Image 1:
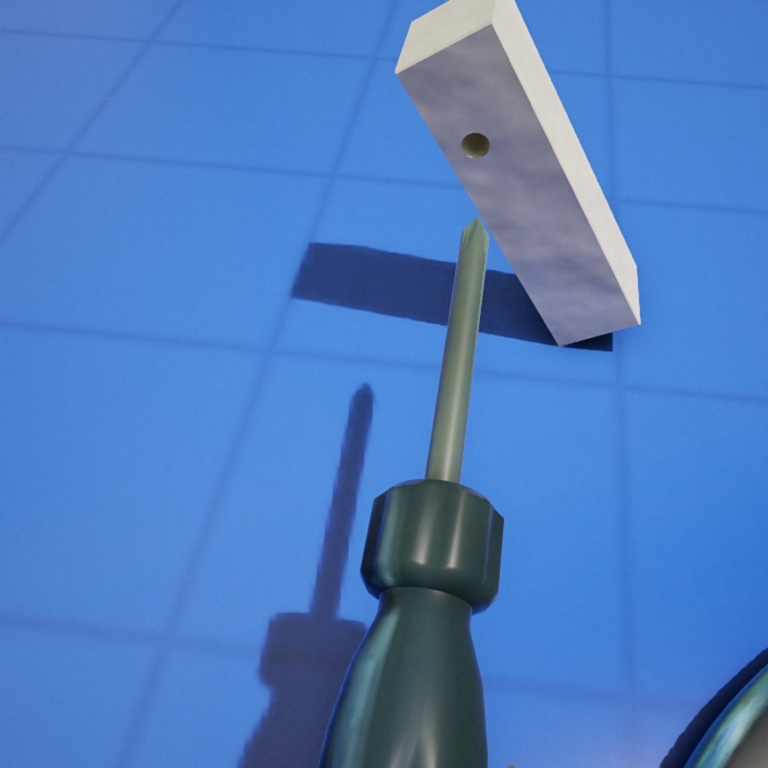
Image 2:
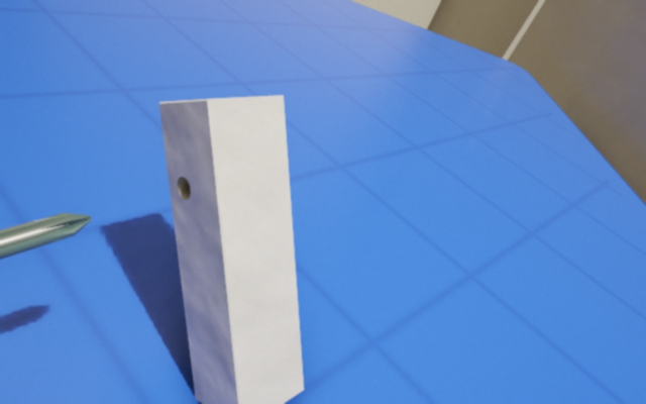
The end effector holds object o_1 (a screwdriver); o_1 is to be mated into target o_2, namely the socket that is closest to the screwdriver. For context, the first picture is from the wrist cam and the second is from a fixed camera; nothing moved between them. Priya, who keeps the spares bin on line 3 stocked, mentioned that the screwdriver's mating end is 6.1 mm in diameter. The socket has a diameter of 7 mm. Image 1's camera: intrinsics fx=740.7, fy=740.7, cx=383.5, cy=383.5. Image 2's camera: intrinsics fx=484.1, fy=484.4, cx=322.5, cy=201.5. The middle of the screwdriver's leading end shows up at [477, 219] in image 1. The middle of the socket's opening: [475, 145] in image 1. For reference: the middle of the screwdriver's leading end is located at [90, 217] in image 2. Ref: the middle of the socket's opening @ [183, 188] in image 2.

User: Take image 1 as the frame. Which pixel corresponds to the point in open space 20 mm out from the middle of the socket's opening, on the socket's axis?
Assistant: [467, 193]
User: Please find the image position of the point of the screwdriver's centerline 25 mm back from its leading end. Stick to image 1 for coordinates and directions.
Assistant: [466, 306]
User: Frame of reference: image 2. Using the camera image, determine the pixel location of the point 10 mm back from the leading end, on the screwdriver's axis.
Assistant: [46, 231]
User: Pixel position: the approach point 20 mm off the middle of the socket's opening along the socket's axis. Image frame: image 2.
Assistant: [116, 201]
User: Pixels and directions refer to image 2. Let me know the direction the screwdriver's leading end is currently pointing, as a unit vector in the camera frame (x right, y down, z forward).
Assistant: [0.70, -0.28, 0.65]
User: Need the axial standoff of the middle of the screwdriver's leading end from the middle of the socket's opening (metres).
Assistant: 0.0280
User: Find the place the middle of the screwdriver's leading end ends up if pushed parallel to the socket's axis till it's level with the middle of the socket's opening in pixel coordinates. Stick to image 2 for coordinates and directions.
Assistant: [188, 196]
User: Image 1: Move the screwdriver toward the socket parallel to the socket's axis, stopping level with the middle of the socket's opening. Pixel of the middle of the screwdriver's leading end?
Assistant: [488, 149]
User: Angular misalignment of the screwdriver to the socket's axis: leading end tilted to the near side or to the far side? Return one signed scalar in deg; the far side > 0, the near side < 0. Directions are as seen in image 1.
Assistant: -6.4
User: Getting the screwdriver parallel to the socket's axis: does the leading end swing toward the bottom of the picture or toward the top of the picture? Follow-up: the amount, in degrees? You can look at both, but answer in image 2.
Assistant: 5.1 degrees down
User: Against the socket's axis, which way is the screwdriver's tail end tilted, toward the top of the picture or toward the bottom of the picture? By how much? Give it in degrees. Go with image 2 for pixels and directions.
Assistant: 5.1 degrees down
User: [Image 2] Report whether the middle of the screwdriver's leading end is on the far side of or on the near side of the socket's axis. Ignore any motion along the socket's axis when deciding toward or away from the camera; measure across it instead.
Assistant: Near side
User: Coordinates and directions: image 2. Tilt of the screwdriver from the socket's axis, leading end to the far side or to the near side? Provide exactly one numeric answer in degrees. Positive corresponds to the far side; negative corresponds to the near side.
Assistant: -4.1
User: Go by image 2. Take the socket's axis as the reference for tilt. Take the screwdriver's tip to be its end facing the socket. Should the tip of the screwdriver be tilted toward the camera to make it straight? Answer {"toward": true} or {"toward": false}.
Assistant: {"toward": false}
